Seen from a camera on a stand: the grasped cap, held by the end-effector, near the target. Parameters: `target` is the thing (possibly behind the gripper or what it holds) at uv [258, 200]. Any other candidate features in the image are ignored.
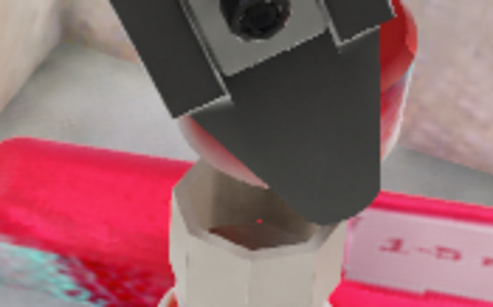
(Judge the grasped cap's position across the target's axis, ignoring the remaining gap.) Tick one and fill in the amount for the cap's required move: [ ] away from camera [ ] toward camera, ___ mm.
Toward camera, 5.5 mm
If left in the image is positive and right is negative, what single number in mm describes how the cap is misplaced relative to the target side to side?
-1.9 mm
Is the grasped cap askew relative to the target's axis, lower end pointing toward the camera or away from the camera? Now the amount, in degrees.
away, 4°
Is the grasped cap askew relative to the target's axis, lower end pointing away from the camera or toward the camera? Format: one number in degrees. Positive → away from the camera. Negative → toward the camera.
4
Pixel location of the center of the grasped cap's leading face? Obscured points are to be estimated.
(285, 112)
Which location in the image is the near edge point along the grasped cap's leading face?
(278, 194)
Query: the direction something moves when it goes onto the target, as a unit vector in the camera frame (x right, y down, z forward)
[0.02, 0.78, 0.62]
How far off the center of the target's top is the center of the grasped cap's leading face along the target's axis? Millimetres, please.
7.2 mm
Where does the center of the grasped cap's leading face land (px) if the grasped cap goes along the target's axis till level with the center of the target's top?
(280, 166)
